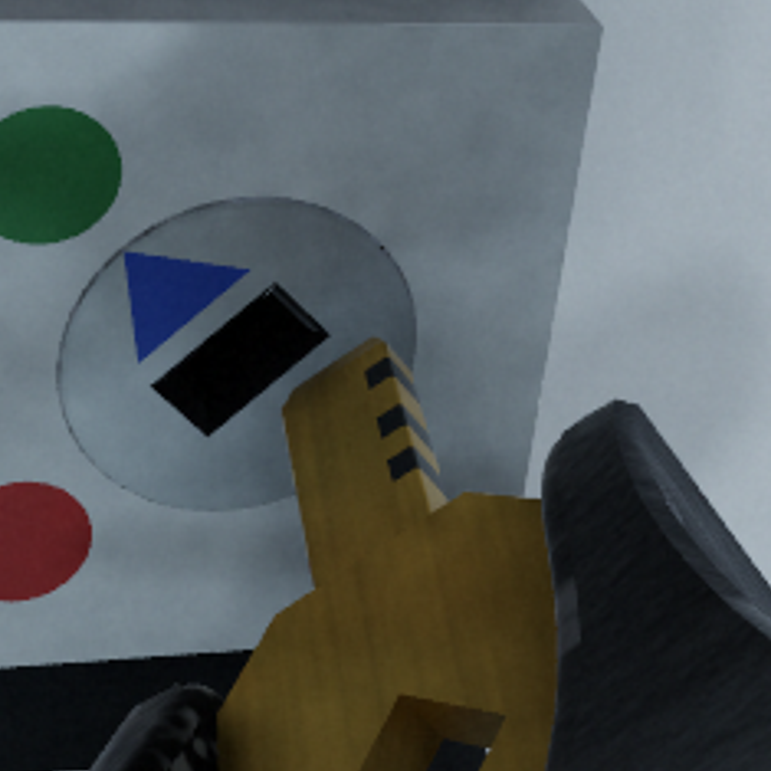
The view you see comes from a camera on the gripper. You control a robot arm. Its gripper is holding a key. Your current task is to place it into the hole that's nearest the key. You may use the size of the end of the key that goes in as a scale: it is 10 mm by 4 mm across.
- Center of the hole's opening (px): (241, 360)
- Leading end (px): (340, 369)
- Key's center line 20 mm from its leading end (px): (379, 535)
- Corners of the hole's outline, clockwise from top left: (161, 385), (274, 291), (319, 335), (208, 427)
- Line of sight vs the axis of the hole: 35 degrees
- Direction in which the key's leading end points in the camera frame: [-0.15, -0.42, 0.90]
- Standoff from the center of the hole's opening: 7.5 mm
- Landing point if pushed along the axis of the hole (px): (318, 319)
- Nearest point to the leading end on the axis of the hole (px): (259, 412)
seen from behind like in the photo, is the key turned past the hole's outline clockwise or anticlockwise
clockwise
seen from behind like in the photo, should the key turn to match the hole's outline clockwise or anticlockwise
anticlockwise
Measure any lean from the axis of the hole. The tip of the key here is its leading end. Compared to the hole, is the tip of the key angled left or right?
Right.
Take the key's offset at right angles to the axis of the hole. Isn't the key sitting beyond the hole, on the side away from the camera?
No
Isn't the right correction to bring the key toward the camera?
No
